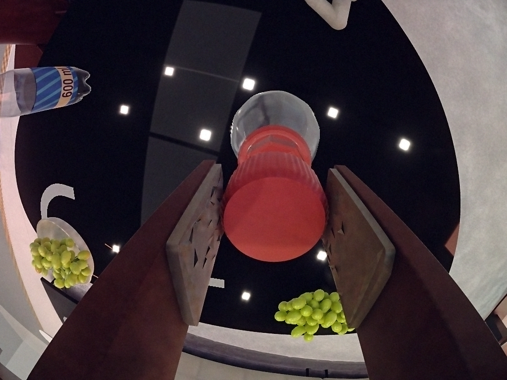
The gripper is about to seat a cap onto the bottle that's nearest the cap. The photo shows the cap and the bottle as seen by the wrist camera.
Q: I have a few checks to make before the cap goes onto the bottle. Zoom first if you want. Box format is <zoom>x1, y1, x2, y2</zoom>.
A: <zoom>170, 140, 340, 310</zoom>
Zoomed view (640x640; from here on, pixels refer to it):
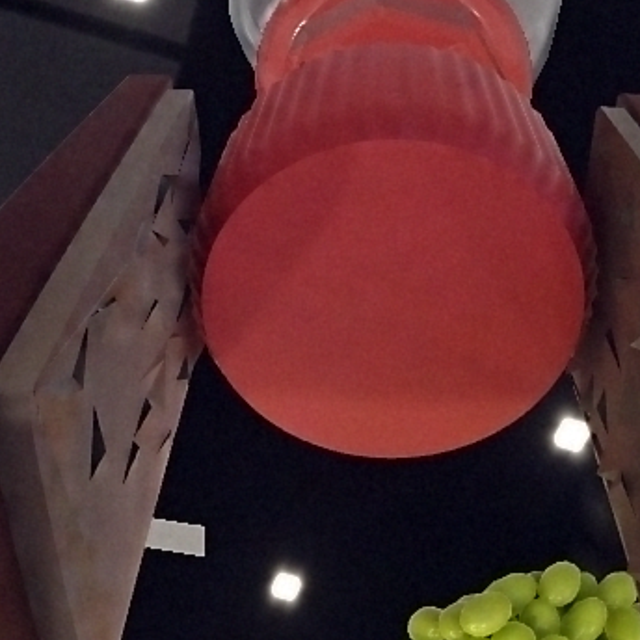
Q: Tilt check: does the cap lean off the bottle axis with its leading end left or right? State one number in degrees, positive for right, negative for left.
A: -1
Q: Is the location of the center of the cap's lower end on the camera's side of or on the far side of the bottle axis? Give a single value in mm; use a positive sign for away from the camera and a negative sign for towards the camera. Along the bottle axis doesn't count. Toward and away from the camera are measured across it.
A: +3.1
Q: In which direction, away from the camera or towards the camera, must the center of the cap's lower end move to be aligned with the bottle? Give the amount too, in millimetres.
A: towards, 3.1 mm
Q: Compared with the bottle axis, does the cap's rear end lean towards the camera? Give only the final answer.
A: no
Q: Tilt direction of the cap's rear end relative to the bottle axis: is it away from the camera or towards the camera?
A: away
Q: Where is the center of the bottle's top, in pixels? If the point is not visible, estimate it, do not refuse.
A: [392, 130]
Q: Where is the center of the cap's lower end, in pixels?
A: [391, 211]
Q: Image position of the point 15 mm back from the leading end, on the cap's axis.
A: [393, 310]
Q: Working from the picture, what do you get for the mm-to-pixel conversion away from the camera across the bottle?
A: 9.7
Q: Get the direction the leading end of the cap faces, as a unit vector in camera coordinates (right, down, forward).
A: [0.07, -0.44, 0.90]
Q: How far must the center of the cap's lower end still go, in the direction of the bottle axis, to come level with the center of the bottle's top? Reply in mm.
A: 12.0 mm
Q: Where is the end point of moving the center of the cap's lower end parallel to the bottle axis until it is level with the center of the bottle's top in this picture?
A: [393, 160]
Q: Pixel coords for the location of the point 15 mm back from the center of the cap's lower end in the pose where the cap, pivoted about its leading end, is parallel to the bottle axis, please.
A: [388, 301]
